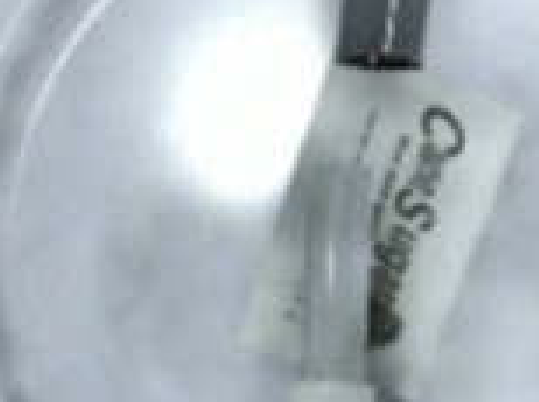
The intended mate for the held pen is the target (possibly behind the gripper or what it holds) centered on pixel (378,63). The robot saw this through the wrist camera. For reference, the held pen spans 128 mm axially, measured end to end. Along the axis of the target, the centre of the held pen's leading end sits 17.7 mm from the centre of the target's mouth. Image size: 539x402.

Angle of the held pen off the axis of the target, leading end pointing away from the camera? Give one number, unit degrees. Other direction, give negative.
15

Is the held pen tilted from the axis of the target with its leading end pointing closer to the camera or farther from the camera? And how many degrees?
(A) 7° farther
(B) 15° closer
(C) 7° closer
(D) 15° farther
D

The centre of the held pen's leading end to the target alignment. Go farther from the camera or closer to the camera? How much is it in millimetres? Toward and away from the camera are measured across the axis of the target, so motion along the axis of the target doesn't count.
Can't tell exactly from this view: somewhere between 1.0 mm farther and 17.0 mm farther. A closer look or another angle would help.

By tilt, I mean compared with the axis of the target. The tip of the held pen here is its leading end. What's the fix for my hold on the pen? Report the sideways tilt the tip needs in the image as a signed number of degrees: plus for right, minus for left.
4°

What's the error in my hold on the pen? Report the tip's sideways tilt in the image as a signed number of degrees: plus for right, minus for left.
-4°

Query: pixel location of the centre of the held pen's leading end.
(341, 171)

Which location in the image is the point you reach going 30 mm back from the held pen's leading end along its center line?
(332, 349)

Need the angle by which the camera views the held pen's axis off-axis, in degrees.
72°

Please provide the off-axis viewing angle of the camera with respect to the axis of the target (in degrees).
82°

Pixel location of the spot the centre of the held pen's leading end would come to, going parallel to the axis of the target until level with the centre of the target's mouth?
(354, 58)

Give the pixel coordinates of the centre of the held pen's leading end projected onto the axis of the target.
(364, 174)
